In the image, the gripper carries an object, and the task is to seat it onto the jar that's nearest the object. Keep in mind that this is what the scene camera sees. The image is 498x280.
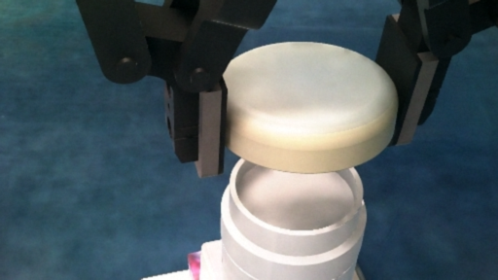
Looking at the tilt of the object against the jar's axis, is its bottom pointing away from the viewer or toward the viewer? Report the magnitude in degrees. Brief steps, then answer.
If it were straight, the object would be seen about 51° from end-on
It's seen about 57° from end-on
Its top leans 57 - 51 = 6° away from the viewer, so its bottom points toward the viewer
So: Toward, 6°
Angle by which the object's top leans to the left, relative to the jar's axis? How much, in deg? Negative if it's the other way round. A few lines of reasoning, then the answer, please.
Bottom at [302, 119]
10 mm back along its center line: [304, 91]
If it were straight, that would be at [305, 93]
The difference has a component of 1.6 px to the left
At about 3.39 px/mm, that's 1.6 / 3.39 = 0.5 mm
Its top leans asin(0.5 / 10) = 3° that way, so its bottom points to the right
So: 3
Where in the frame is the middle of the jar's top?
[296, 184]
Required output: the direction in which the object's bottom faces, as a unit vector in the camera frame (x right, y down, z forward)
[0.00, 0.82, 0.58]
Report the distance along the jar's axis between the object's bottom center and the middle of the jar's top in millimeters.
27.8 mm
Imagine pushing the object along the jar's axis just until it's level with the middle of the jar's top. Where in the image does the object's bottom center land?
[295, 184]
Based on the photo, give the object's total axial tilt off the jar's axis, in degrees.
6°
